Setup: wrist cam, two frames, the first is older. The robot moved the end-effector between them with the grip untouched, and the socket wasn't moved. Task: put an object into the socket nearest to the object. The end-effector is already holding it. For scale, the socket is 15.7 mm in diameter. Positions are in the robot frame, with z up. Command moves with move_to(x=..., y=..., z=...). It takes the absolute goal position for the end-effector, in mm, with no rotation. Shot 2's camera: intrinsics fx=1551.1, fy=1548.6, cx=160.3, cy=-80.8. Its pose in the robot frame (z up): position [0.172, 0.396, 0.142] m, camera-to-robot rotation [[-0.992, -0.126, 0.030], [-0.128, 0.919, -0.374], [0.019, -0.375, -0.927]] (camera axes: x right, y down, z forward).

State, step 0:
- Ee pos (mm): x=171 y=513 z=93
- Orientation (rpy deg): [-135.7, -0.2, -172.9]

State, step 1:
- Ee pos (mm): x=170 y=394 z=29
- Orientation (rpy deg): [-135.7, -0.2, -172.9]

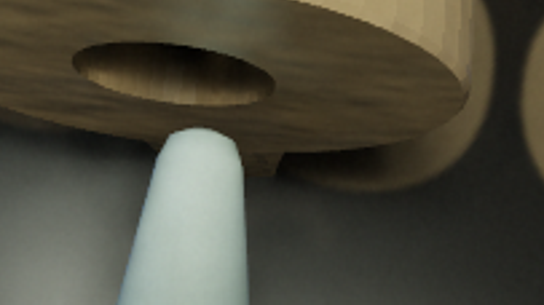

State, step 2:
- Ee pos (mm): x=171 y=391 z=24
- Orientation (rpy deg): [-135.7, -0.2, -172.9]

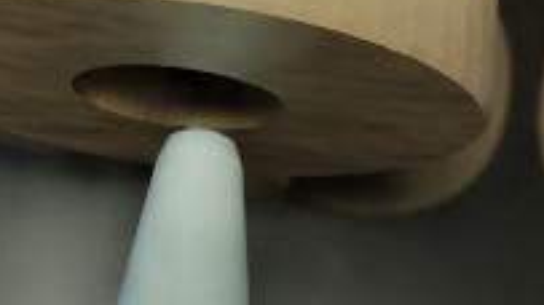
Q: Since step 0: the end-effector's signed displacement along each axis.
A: x=0 y=-122 z=-69
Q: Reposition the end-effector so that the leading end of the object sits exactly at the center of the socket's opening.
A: move_to(x=173, y=391, z=32)
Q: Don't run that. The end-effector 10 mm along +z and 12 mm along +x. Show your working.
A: Now at x=171 y=391 z=24
Move by x=12 y=0 z=10
x: 171 + 12 = 183
y: 391 + 0 = 391
z: 24 + 10 = 34
Answer: move_to(x=183, y=391, z=34)
